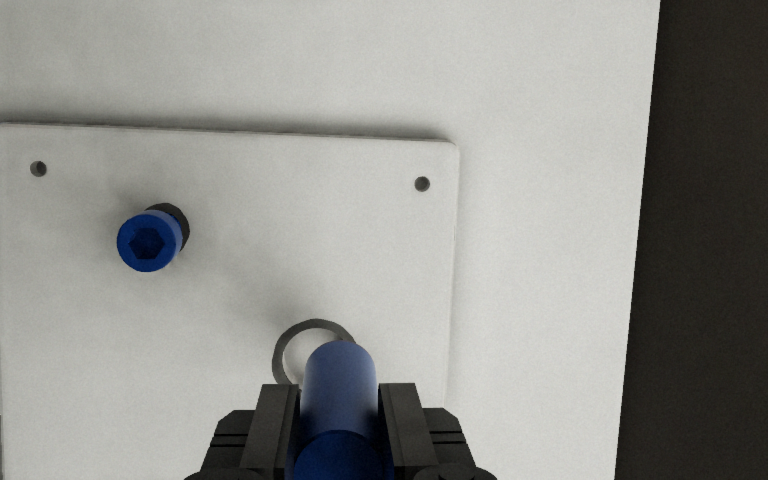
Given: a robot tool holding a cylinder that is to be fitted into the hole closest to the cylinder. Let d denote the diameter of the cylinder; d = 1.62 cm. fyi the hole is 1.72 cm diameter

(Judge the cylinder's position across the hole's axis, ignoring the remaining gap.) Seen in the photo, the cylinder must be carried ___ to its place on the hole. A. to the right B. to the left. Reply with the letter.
B
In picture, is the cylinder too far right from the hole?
Yes
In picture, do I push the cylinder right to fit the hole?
No
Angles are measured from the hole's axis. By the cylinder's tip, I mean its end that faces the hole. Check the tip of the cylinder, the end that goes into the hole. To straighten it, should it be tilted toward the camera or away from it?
Away from it
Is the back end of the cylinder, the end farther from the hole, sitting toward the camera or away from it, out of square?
Away from it
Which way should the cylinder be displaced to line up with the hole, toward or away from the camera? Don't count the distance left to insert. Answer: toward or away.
away
